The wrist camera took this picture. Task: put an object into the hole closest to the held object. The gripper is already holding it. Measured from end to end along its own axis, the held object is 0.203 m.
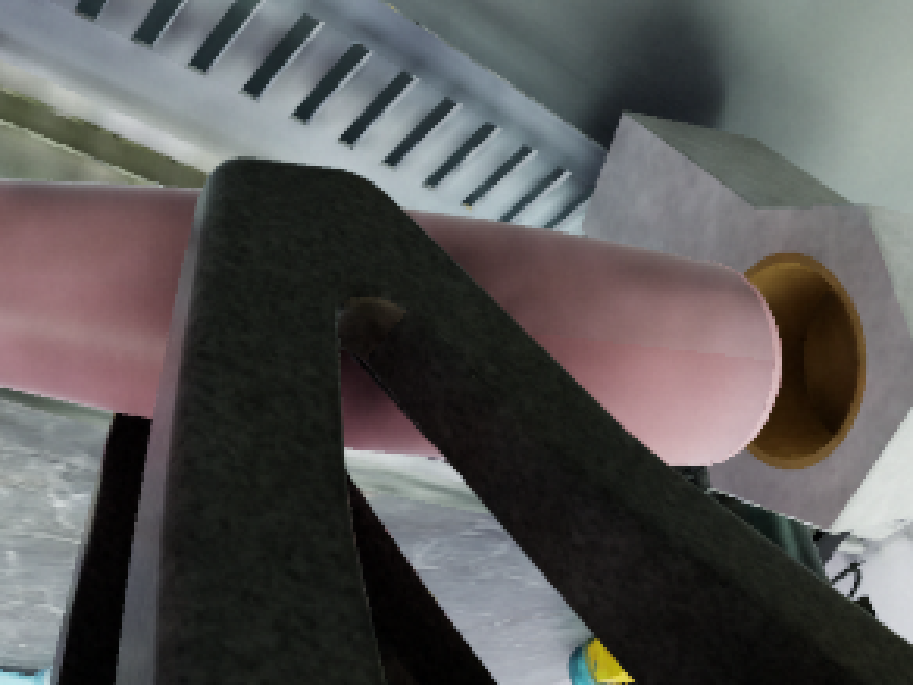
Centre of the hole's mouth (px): x=784, y=360
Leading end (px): x=705, y=359
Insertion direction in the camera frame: [0.92, 0.06, 0.38]
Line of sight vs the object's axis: 37 degrees
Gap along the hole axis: 16.1 mm
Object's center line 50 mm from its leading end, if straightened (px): x=355, y=351
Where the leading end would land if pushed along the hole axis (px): x=784, y=360
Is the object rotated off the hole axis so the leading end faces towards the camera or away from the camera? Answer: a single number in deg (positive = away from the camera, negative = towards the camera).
11
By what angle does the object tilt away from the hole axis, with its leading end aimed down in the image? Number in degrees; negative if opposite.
0
